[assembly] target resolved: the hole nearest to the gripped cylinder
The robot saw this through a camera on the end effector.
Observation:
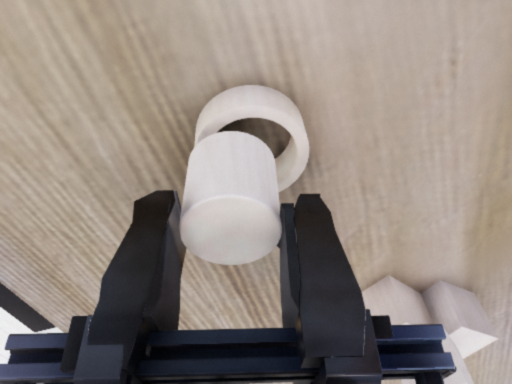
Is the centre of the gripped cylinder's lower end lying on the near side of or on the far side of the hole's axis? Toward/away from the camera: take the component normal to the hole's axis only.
Near side

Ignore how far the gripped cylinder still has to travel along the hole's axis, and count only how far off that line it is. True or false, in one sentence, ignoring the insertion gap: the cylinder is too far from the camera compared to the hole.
False, it is not too far from the camera.

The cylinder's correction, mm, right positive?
7.1 mm

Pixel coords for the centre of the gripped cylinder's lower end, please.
(232, 167)

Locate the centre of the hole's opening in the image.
(252, 157)

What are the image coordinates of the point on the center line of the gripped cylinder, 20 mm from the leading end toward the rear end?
(231, 208)

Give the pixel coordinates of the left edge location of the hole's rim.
(206, 160)

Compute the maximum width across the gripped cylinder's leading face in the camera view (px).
87

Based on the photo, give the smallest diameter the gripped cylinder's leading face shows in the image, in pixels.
68

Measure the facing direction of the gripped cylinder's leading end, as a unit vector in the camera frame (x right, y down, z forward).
[-0.03, -0.67, 0.74]

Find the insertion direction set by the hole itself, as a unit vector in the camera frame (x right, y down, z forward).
[-0.07, -0.67, 0.74]

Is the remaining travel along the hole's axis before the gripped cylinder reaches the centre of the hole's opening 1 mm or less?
No

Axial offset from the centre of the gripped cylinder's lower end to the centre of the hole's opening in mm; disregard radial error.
8.7 mm

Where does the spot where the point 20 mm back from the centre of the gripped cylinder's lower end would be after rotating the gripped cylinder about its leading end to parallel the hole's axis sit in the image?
(233, 208)

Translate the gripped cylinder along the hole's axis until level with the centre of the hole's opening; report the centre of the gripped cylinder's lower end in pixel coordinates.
(231, 151)
